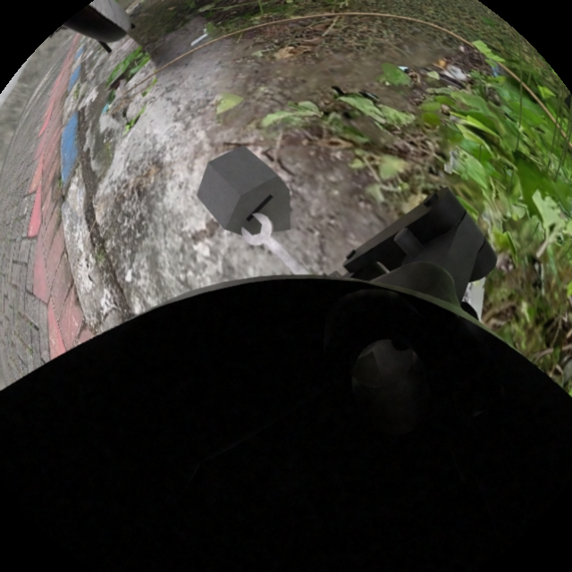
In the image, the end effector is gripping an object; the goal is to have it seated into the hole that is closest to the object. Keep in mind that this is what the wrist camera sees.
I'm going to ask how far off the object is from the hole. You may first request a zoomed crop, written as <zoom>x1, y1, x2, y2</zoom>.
<zoom>200, 160, 320, 280</zoom>
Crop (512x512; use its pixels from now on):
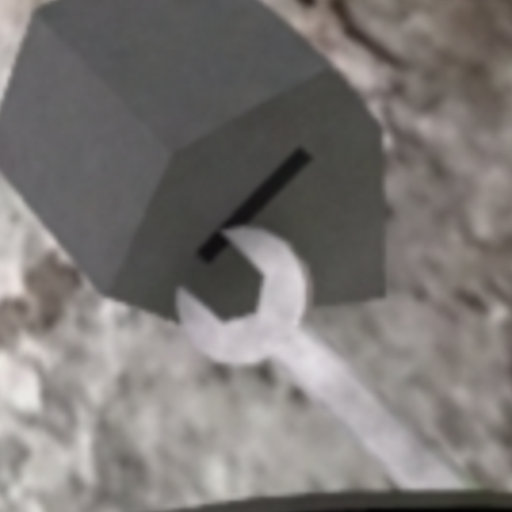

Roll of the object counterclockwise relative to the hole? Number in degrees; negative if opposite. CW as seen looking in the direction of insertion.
+3

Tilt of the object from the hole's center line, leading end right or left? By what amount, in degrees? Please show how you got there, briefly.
Leading end at (203, 257)
30 mm back along its center line: (328, 378)
If it were straight, that would be at (317, 385)
The difference has a component of 13.3 px right
At about 6.39 px/mm, that's 13.3 / 6.39 = 2.1 mm
Its tail end leans asin(2.1 / 30) = 4° that way, so its leading end points left
=> left, 4 deg

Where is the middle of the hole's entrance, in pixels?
(252, 206)

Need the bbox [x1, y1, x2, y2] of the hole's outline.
[190, 145, 313, 265]

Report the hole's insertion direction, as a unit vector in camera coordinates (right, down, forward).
[-0.64, -0.75, 0.17]

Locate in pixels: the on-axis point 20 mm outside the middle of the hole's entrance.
(328, 287)

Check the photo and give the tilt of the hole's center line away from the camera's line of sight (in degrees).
62 deg

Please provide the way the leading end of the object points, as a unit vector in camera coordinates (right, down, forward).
[-0.70, -0.70, 0.12]

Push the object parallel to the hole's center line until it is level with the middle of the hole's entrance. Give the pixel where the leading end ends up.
(199, 253)
